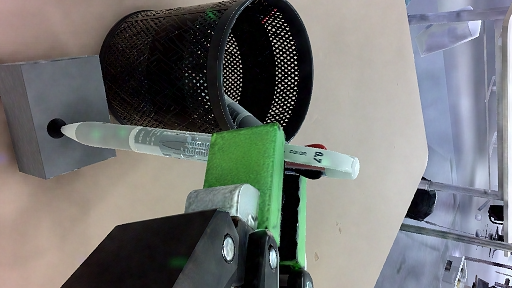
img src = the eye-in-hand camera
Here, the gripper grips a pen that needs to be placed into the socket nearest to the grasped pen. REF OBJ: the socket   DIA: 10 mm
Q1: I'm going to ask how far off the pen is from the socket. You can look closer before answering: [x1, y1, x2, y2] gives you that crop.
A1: [20, 70, 120, 170]
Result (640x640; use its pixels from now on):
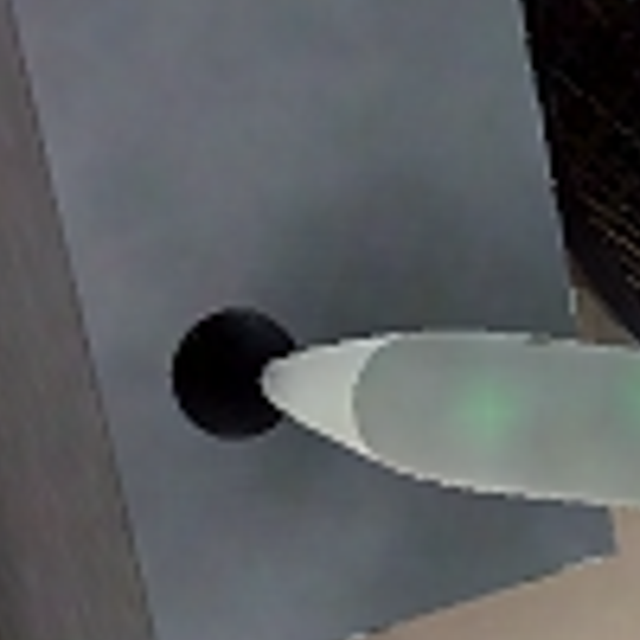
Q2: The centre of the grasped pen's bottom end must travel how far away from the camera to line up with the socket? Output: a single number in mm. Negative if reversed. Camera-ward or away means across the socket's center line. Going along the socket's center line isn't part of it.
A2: 0.1
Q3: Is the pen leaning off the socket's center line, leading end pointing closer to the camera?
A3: Yes
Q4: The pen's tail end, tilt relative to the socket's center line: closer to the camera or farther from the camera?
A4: Farther
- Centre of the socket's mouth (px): [237, 374]
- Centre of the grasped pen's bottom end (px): [280, 381]
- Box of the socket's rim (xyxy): [172, 308, 300, 440]
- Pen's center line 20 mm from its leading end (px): [453, 404]
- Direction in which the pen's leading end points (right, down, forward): [-0.84, -0.10, 0.53]
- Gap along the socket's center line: 6.5 mm
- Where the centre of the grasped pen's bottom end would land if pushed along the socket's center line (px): [235, 375]
